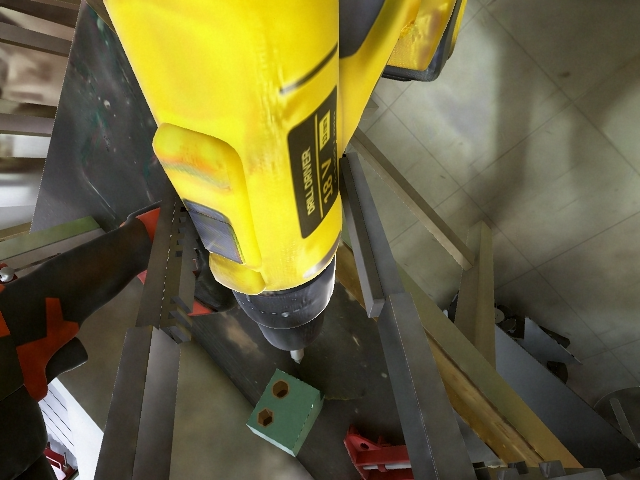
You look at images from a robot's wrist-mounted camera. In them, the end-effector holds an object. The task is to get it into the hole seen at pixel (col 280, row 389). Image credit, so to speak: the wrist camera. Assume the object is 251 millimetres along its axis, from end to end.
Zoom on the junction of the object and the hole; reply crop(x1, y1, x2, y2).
crop(260, 320, 360, 420)
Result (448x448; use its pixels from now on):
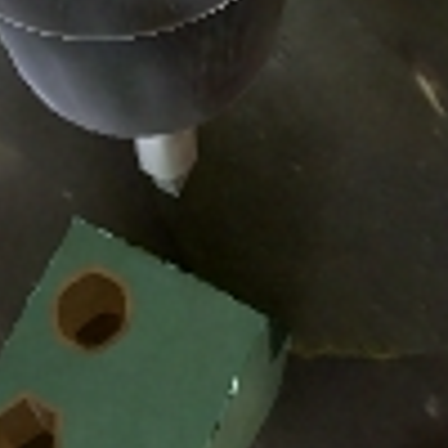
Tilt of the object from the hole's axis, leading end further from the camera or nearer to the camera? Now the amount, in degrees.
0°
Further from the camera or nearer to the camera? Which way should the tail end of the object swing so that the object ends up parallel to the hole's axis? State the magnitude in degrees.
0°
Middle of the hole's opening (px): [91, 309]
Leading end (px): [175, 191]
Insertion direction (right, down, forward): [0.01, 0.63, 0.78]
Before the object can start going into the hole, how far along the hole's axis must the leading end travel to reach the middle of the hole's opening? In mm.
Hard to tell from this far: probably 31 to 66 mm. A closer look would settle it.
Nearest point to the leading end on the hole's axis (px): [55, 213]
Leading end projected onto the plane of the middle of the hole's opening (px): [192, 290]
